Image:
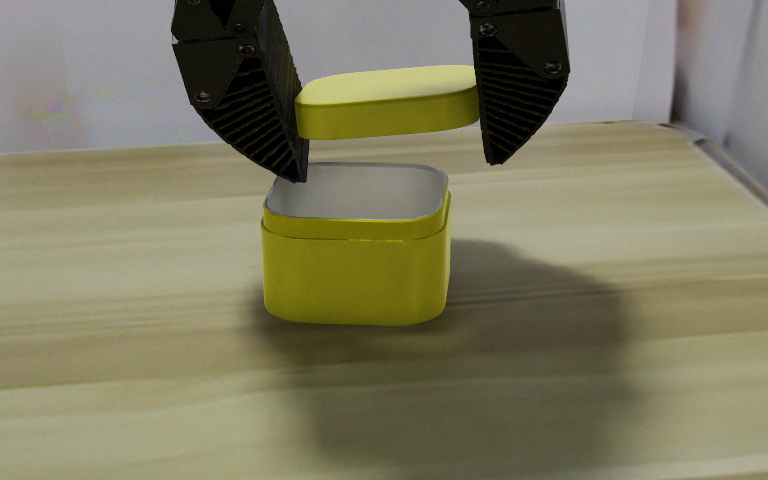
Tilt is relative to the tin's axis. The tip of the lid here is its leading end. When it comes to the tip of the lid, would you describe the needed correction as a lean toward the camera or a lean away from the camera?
Away

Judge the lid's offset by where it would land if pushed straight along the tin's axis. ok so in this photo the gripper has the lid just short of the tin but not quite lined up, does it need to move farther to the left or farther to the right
farther to the left

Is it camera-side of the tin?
No.

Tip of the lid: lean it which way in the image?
Left
